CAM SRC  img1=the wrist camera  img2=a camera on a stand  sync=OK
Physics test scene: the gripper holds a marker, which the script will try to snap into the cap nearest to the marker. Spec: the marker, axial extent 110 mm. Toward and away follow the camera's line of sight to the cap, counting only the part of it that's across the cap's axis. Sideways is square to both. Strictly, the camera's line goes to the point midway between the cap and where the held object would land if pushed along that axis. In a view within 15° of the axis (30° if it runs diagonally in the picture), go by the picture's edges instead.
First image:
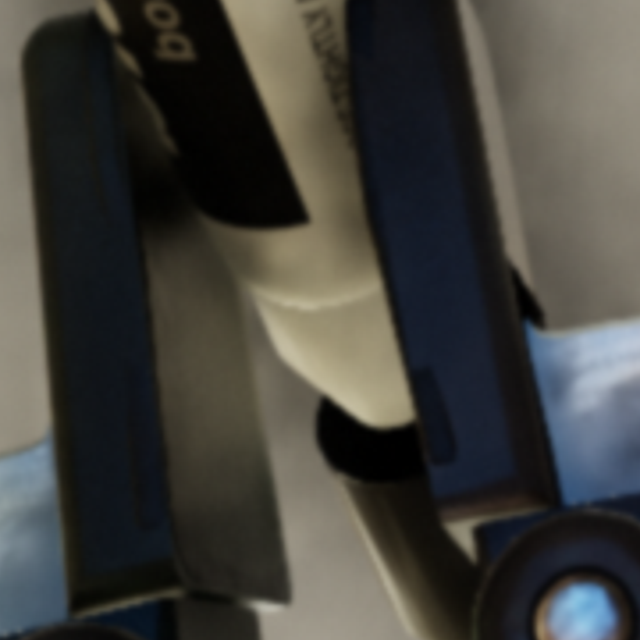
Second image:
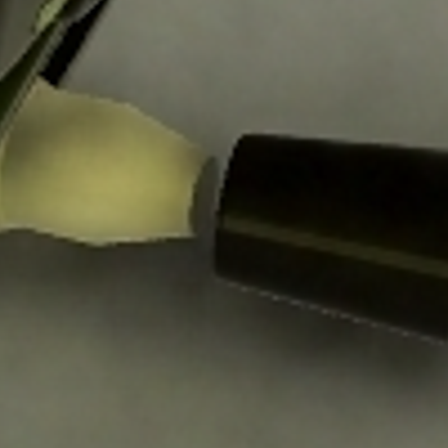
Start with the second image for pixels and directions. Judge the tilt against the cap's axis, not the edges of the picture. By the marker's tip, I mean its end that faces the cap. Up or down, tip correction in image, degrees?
Up 3°
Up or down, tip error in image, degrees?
Down 3°
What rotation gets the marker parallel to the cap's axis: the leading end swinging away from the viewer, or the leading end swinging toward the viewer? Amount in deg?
4° away
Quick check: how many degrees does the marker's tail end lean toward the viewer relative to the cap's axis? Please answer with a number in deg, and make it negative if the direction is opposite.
-4
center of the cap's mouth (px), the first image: (402,408)
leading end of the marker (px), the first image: (394,385)
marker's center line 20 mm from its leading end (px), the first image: (328,218)
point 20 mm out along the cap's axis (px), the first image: (314,252)
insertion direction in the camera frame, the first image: [0.26, 0.71, 0.65]
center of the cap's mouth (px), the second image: (236,207)
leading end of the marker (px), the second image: (204,195)
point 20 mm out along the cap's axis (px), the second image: (45,173)
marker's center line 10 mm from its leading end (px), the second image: (111,174)
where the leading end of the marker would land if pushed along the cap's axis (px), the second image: (237,201)
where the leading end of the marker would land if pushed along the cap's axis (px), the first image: (408,410)
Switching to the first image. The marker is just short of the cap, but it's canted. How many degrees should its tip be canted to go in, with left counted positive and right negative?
-5°
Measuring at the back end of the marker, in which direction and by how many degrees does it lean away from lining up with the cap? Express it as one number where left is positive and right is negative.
-5°
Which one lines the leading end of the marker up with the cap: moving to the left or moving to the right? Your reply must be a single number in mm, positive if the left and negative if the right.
0
